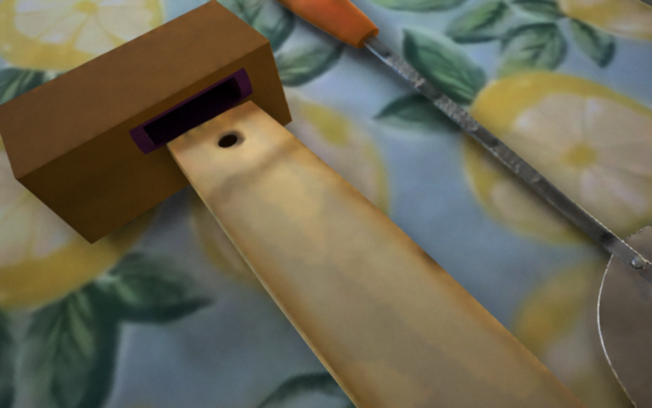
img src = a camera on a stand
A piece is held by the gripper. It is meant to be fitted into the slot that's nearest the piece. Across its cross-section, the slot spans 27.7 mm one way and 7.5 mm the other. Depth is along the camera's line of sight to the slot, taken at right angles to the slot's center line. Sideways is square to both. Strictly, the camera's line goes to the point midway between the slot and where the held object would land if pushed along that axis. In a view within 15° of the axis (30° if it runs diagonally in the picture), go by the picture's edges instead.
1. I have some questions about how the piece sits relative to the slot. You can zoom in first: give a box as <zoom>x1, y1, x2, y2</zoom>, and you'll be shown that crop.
<zoom>90, 58, 440, 408</zoom>
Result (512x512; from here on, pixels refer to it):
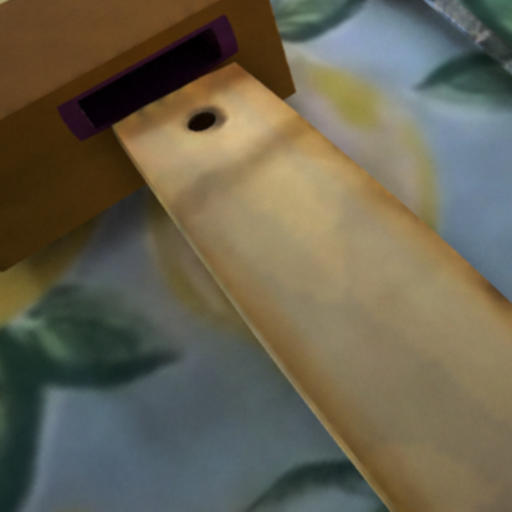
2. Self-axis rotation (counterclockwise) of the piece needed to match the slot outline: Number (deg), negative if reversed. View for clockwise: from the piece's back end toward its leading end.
3
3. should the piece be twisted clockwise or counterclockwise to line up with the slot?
counterclockwise
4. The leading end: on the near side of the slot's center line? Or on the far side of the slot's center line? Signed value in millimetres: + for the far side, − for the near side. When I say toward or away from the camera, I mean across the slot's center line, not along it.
6.2
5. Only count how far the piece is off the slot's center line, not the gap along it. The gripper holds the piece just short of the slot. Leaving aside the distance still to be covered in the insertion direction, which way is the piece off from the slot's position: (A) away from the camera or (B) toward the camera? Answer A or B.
A
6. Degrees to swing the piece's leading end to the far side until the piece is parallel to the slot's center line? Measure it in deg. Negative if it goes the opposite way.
-4
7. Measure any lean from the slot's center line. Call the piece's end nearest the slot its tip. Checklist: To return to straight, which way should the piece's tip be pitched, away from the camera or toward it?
The tip should be pitched 4° toward the camera.
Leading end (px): [175, 104]
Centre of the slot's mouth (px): [154, 79]
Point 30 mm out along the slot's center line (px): [234, 170]
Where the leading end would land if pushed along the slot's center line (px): [172, 100]
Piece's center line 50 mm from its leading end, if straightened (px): [325, 274]
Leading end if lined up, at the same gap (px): [157, 82]
